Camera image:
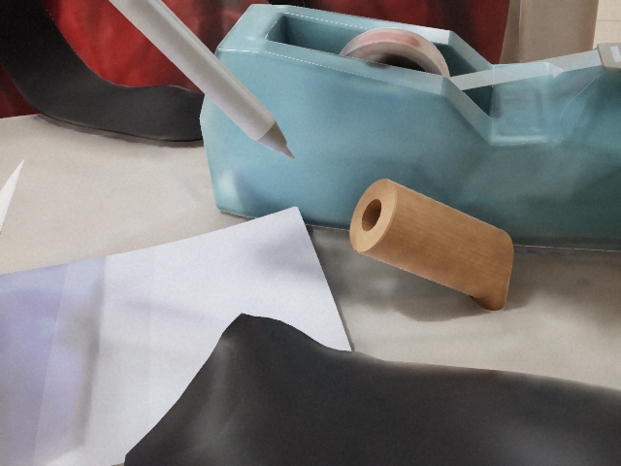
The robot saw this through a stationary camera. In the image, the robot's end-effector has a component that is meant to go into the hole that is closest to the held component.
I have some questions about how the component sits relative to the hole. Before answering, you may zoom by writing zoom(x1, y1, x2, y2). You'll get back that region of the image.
zoom(140, 30, 460, 350)
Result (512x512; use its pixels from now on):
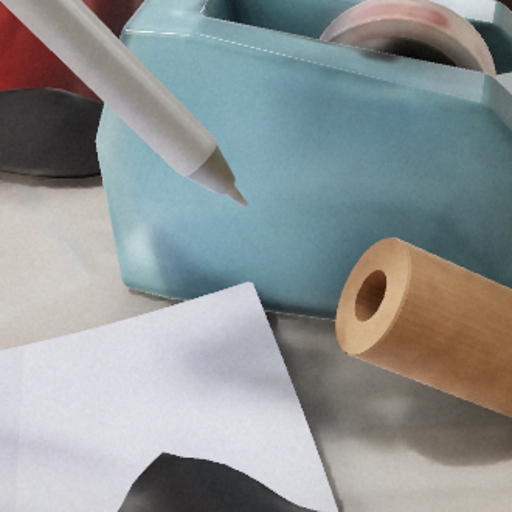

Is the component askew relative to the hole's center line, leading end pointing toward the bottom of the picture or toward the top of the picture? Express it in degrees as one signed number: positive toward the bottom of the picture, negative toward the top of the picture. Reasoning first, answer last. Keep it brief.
Leading end at [246, 205]
30 mm back along its center line: [115, 74]
If it were straight, that would be at [79, 133]
The difference has a component of 69.0 px toward the top of the picture
At about 6.44 px/mm, that's 69.0 / 6.44 = 10.7 mm
Its tail end leans asin(10.7 / 30) = 21° that way, so its leading end points toward the bottom of the picture
Answer: 21

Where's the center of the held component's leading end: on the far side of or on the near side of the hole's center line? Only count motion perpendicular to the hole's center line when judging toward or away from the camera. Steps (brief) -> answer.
Leading end at [246, 205], hole at [370, 295]
Gap along the axis ≈ 30.8 mm
Pushed straight in, it lands at [395, 269]
Its miss has a component of 13.3 px to the near side
Scale that way ≈ 2.64 px/mm
Offset = 13.3 / 2.64 = 5.0 mm
Answer: near side

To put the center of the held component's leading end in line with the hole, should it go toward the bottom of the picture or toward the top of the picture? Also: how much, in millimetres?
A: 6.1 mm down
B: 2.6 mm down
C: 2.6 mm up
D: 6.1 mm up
A
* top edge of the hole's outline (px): [381, 270]
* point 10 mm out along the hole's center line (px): [324, 276]
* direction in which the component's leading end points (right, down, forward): [0.68, 0.64, 0.36]
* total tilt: 21°
